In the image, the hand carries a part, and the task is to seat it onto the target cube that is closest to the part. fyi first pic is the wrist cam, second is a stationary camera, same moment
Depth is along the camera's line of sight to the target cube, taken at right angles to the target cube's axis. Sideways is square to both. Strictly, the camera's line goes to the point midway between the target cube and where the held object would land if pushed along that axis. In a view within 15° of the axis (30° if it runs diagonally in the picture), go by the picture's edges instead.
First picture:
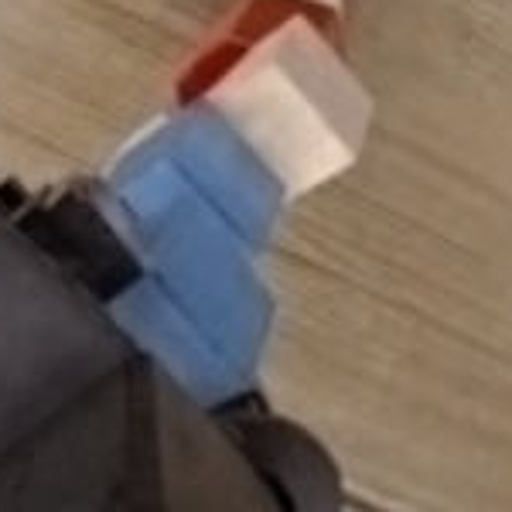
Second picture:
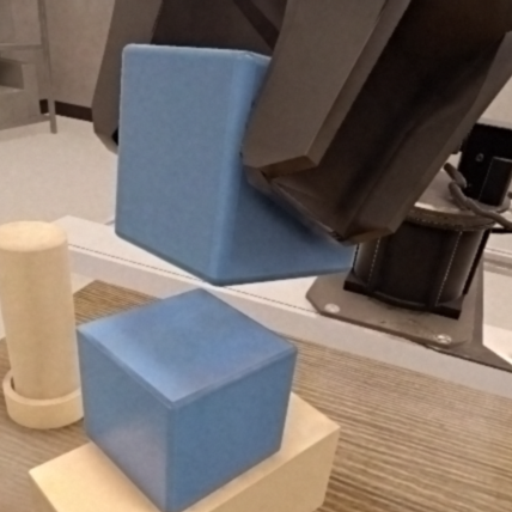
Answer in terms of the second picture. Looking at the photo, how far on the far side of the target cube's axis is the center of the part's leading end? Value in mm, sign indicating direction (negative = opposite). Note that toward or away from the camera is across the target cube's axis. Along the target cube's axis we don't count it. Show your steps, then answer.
The second picture: leading end at (233,255), target cube at (188,335)
The first picture: leading end at (174,283), target cube at (165,237)
Let g be the gap along the axis, d the offset away from the second picture's camera, and s the offset to the right in the second picture
s ≈ 7.1 mm
In the second picture it looks 14.1 mm out along the axis: 0.84 g + 0.54 d - 0.02 s = 14.1
In the first picture it looks 7.0 mm out along the axis: 0.64 g - 0.69 d - 0.34 s = 7.0
Solving: g = 16.1 mm, d = 1.3 mm
=> +1.3
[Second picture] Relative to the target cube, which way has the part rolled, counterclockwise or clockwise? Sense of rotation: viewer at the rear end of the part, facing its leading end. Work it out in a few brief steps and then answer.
Across its leading end, its midline runs from (156,260) to (295,251)
Matched to the target cube, that would run from (159,262) to (292,250)
So it's rolled about 3° clockwise
=> clockwise
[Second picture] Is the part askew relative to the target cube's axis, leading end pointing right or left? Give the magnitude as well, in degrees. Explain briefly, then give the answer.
Leading end at (233,255)
20 mm back along its center line: (251,131)
If it were straight, that would be at (244,133)
The difference has a component of 7.1 px right
At about 6.5 px/mm, that's 7.1 / 6.5 = 1.1 mm
Its rear end leans asin(1.1 / 20) = 3° that way, so its leading end points left
=> left, 3 deg
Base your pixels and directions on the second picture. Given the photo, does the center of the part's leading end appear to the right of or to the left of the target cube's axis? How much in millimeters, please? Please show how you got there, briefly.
Leading end at (233,255), target cube at (188,335)
Gap along the axis ≈ 16.1 mm
Pushed straight on, it lands at (226,334)
Its miss has a component of 38.1 px right
Scale that way ≈ 5.39 px/mm
Offset = 38.1 / 5.39 = 7.1 mm
=> right, 7.1 mm
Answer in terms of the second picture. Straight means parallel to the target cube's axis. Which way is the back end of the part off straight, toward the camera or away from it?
Away from the camera, by 9°.
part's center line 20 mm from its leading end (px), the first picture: (145,337)
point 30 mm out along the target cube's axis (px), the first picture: (115,328)
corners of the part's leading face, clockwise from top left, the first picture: (71,262), (189,184), (281,304), (160,370)
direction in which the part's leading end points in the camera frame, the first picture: [0.26, -0.43, 0.86]
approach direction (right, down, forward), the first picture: [0.31, -0.56, 0.77]
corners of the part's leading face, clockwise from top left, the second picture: (110,236), (245,232), (354,274), (215,291)
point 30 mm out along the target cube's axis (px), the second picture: (195,171)
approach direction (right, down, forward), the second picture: [-0.11, 0.83, 0.54]
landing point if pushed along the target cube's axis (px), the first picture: (197,236)
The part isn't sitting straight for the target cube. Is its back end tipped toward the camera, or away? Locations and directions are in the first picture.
Toward
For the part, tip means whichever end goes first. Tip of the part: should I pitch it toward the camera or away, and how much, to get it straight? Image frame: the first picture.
Toward, 10°
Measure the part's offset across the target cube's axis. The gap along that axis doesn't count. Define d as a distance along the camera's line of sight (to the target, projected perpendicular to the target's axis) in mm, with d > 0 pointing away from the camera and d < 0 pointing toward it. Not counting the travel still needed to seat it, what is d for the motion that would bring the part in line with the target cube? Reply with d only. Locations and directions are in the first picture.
4.2
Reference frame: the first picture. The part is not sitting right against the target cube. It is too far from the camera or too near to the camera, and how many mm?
Too near to the camera, by 4.2 mm.
